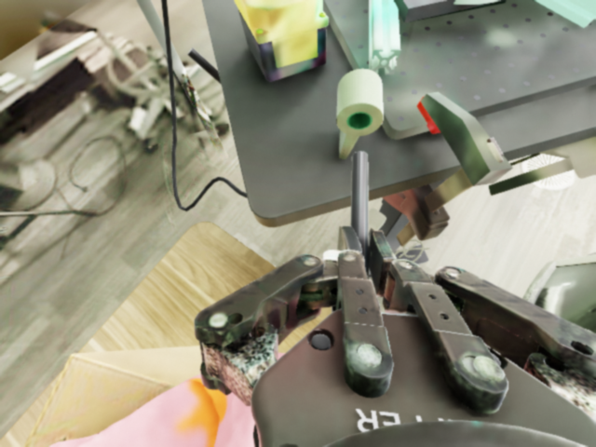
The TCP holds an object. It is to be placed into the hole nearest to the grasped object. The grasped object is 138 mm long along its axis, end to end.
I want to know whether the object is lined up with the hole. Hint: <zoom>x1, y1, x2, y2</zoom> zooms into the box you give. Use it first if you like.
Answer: <zoom>270, 90, 390, 210</zoom>
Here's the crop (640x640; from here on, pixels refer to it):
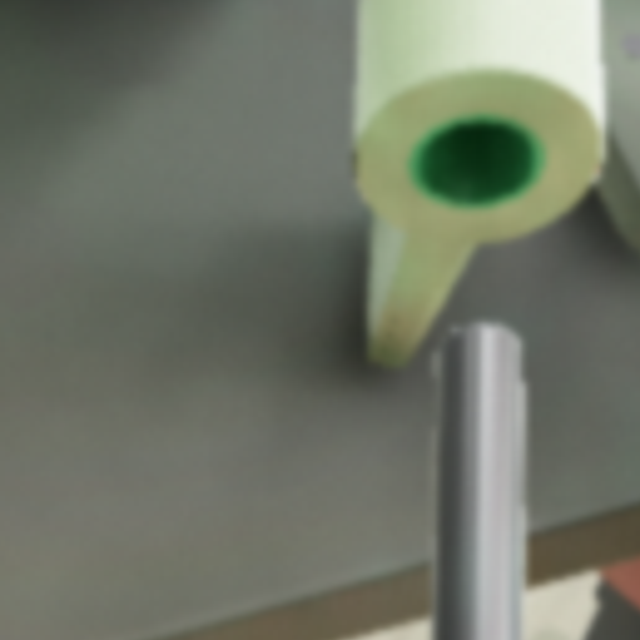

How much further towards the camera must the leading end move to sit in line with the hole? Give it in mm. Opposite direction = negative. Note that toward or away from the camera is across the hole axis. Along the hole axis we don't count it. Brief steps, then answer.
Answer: Leading end at (478, 343), hole at (476, 163)
Gap along the axis ≈ 33.8 mm
Pushed straight in, it lands at (478, 147)
Its miss has a component of 16.6 px closer to the camera
Scale that way ≈ 5.05 px/mm
Offset = 16.6 / 5.05 = 3.3 mm
=> -3.3

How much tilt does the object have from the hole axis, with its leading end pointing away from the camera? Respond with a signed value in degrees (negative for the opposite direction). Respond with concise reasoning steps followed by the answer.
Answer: Leading end at (478, 343)
30 mm back along its center line: (478, 538)
If it were straight, that would be at (479, 540)
The difference has a component of 2.0 px closer to the camera
At about 3.9 px/mm, that's 2.0 / 3.9 = 0.5 mm
Its back end leans asin(0.5 / 30) = 1° that way, so its leading end points farther from the camera
=> 1

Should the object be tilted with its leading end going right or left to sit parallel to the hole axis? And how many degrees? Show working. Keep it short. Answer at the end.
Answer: Leading end at (478, 343)
30 mm back along its center line: (478, 538)
If it were straight, that would be at (479, 540)
The difference has a component of 0.6 px left
At about 8.14 px/mm, that's 0.6 / 8.14 = 0.1 mm
Its back end leans asin(0.1 / 30) = 0° that way
=> 0°

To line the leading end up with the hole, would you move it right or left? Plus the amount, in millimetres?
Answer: left, 0.2 mm

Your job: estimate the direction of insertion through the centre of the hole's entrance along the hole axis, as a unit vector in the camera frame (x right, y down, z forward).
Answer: [0.08, -0.92, 0.38]
